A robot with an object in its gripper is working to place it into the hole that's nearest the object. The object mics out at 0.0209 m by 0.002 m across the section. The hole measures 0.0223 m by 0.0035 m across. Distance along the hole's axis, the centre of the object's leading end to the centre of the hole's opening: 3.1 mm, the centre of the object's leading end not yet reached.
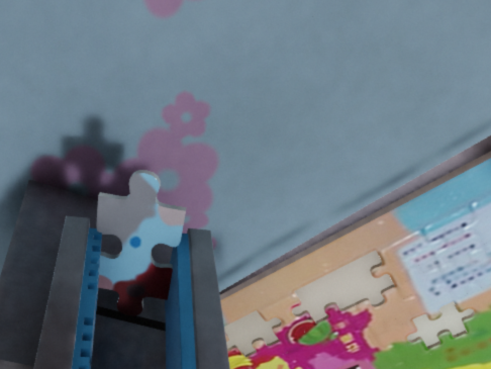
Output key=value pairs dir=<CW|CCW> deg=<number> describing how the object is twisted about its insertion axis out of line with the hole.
dir=CW deg=11
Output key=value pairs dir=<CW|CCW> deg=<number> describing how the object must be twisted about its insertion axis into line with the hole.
dir=CCW deg=11
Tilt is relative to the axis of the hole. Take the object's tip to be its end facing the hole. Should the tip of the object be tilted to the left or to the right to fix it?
The tip should be tilted to the left.
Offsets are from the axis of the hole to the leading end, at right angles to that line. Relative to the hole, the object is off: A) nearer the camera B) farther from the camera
A
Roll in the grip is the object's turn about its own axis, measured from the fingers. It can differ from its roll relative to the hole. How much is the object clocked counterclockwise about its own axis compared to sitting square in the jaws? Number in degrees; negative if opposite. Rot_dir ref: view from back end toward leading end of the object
-9
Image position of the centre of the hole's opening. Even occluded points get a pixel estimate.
(131, 318)
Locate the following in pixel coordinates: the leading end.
(129, 313)
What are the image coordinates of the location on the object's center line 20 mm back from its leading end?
(136, 252)
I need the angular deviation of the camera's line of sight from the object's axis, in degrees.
51°
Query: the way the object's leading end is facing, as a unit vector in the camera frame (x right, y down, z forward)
[-0.13, 0.79, 0.60]
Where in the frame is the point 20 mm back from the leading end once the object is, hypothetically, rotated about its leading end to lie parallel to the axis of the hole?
(154, 257)
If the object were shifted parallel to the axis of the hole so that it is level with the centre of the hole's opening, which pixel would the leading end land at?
(125, 321)
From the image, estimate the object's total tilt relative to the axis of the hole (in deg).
14°
